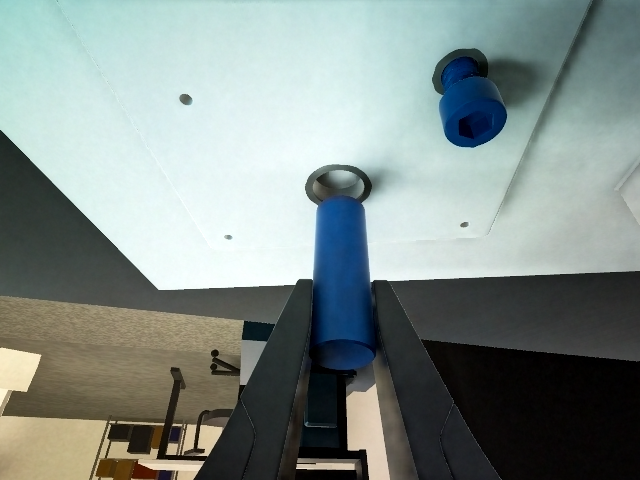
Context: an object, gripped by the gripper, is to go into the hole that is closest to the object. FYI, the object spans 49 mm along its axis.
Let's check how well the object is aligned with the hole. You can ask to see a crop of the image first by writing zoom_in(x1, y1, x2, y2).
zoom_in(170, 80, 500, 410)
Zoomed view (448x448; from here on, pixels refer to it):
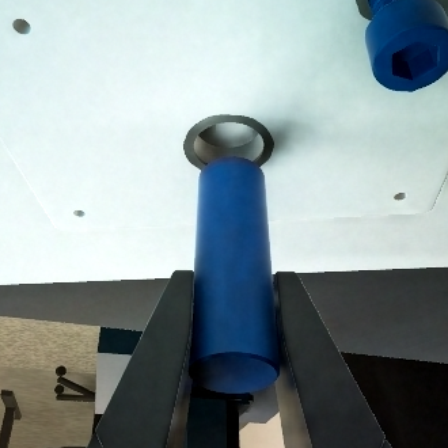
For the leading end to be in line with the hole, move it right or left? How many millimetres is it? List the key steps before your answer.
Leading end at (231, 180), hole at (228, 147)
Gap along the axis ≈ 7.4 mm
Pushed straight in, it lands at (231, 157)
Its miss has a component of 2.2 px right
Scale that way ≈ 4.07 px/mm
Offset = 2.2 / 4.07 = 0.5 mm
Answer: Left, 0.5 mm
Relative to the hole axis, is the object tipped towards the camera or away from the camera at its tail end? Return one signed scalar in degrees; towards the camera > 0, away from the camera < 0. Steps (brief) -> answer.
Leading end at (231, 180)
30 mm back along its center line: (233, 284)
If it were straight, that would be at (234, 293)
The difference has a component of 8.2 px towards the camera
At about 2.25 px/mm, that's 8.2 / 2.25 = 3.6 mm
Its tail end leans asin(3.6 / 30) = 7° that way, so its leading end points away from the camera
Answer: 7
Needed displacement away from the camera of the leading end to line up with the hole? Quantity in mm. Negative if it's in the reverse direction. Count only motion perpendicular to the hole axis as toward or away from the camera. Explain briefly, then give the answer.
Leading end at (231, 180), hole at (228, 147)
Gap along the axis ≈ 7.4 mm
Pushed straight in, it lands at (231, 157)
Its miss has a component of 9.3 px away from the camera
Scale that way ≈ 2.75 px/mm
Offset = 9.3 / 2.75 = 3.4 mm
Answer: -3.4
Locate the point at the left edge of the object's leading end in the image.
(198, 181)
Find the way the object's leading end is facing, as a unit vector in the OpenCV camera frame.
[0.03, -0.74, 0.67]
